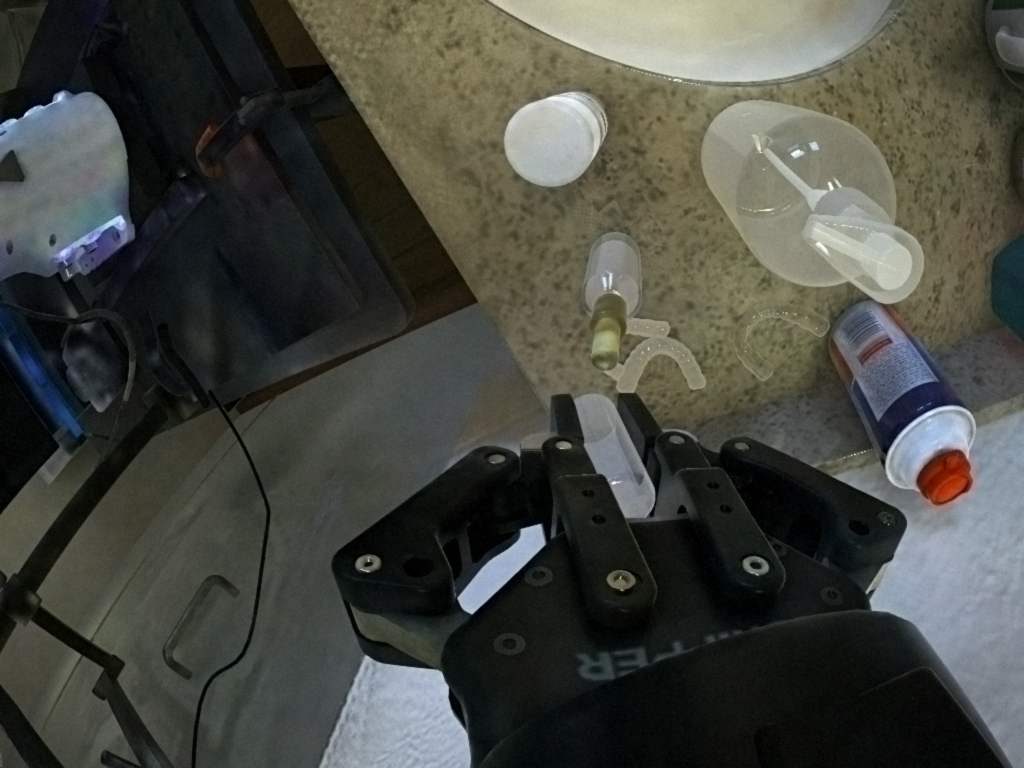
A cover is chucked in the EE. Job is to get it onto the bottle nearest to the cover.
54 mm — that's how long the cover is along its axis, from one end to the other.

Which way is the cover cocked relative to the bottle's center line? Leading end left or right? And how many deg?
left, 14.1 degrees
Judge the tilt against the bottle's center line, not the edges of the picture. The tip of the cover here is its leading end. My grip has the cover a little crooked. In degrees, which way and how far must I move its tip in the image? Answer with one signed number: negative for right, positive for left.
-14.1°
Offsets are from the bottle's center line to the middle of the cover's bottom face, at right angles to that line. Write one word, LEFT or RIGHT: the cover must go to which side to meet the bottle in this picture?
RIGHT
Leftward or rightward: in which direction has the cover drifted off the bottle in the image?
Leftward
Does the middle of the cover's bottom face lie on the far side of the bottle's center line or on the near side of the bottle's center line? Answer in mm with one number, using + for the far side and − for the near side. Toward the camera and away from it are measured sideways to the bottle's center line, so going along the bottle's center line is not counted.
+4
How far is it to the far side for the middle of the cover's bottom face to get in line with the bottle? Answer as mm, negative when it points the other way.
-4
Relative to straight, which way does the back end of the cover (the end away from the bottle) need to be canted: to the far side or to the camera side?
Far side
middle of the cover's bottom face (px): (590, 419)
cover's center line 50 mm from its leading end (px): (619, 494)
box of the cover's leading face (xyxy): [562, 393, 617, 443]
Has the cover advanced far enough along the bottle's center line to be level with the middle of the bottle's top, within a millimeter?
no
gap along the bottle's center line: 34 mm
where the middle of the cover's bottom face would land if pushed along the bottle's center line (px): (598, 367)
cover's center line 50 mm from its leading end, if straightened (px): (571, 525)
